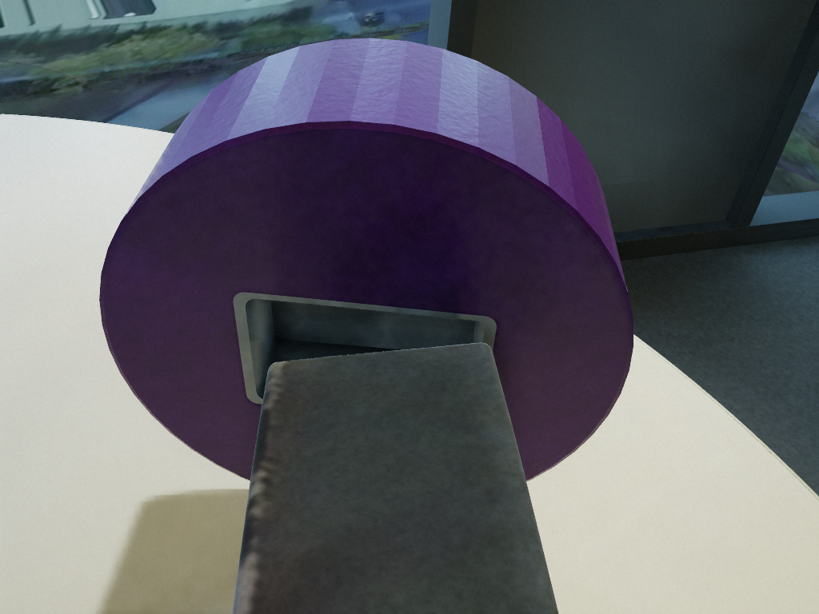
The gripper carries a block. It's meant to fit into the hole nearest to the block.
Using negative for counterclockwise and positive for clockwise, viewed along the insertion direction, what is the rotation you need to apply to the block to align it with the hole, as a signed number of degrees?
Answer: +9°
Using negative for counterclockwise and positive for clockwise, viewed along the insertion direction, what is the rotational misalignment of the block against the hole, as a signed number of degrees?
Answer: -9°
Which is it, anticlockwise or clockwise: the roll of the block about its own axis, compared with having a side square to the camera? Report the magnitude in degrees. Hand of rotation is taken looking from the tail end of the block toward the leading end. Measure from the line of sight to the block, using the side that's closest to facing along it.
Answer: 5° anticlockwise
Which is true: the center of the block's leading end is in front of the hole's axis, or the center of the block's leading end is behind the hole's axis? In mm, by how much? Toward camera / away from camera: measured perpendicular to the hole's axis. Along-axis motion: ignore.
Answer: 3 mm in front
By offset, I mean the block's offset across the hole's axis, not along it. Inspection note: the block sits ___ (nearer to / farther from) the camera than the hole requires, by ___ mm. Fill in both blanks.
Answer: Nearer to, 3 mm
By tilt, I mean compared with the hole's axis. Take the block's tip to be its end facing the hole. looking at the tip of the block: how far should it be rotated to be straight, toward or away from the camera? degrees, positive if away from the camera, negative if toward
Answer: -7°
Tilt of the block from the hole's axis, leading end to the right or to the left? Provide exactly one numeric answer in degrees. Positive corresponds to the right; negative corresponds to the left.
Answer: -6
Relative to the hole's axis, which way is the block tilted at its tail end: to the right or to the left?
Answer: Right
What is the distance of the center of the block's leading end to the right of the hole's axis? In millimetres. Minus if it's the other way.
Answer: 6
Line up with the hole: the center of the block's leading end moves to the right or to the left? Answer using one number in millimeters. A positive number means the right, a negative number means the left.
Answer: -6
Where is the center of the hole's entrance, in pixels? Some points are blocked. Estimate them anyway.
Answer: [364, 361]
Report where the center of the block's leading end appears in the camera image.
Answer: [385, 393]
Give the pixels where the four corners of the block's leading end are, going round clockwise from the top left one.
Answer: [268, 359], [488, 333], [492, 426], [292, 449]
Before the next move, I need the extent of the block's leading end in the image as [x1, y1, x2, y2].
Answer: [268, 333, 492, 449]
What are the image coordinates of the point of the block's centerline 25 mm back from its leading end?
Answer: [389, 476]
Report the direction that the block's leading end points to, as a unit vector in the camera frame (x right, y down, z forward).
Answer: [-0.06, -0.57, 0.82]
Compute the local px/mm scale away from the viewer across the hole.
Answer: 2.9
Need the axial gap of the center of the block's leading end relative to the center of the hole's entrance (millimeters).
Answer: 12
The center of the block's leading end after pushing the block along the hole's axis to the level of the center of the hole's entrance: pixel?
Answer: [389, 356]
